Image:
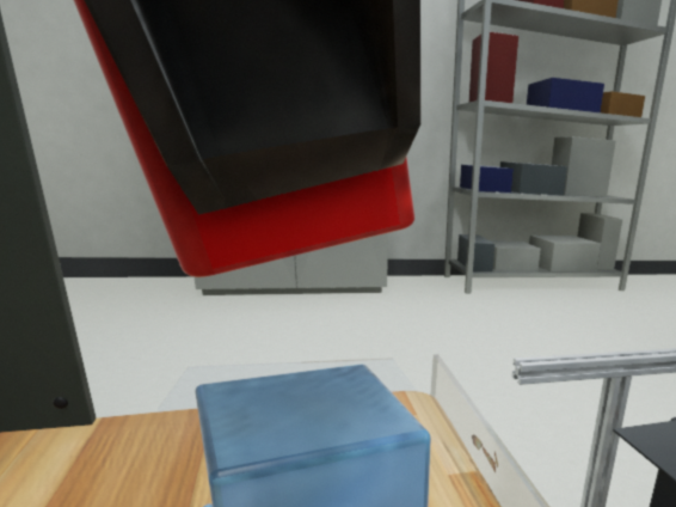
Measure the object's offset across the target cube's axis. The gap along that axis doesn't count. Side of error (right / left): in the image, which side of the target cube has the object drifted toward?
Left

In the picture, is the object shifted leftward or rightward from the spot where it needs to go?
It's shifted leftward.

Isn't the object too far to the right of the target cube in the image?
No

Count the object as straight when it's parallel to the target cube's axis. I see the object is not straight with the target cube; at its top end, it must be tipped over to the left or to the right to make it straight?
It must be tipped to the right.

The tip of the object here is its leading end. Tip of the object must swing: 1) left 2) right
1

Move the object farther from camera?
No

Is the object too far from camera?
Yes

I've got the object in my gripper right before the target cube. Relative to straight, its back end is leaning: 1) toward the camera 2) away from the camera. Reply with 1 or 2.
1

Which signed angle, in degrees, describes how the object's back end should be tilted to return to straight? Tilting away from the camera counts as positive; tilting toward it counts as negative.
+8°

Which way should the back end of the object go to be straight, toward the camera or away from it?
Away from the camera, by 8°.
